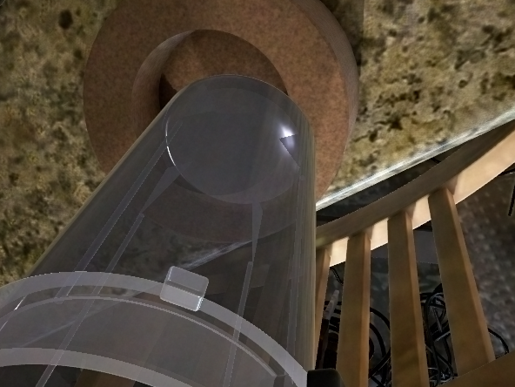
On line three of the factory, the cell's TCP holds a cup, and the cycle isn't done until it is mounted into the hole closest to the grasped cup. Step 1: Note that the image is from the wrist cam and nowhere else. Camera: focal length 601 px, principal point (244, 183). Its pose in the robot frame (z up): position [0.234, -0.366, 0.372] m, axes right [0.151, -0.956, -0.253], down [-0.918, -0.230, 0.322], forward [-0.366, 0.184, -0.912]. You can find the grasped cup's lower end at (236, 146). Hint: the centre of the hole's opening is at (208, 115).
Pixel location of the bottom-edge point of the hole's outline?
(210, 194)
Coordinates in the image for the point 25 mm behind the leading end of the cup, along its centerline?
(225, 176)
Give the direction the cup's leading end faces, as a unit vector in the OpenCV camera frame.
[0.18, -0.56, 0.81]
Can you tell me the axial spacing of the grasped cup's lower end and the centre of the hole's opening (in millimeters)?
15.6
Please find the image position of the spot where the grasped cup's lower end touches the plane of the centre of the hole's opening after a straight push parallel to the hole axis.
(245, 137)
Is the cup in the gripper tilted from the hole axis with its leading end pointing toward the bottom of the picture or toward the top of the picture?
Up
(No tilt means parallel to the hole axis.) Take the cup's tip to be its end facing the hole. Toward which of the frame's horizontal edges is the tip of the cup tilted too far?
Toward the top edge
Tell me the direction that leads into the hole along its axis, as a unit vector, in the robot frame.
[0.00, 0.00, -1.00]
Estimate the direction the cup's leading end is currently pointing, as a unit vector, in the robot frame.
[0.25, 0.11, -0.96]
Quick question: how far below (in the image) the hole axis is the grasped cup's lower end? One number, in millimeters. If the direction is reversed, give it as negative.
9.4
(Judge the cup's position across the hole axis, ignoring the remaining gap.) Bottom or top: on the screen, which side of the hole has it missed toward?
bottom
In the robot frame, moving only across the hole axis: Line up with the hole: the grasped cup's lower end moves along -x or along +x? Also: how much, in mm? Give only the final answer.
6.4 mm +x
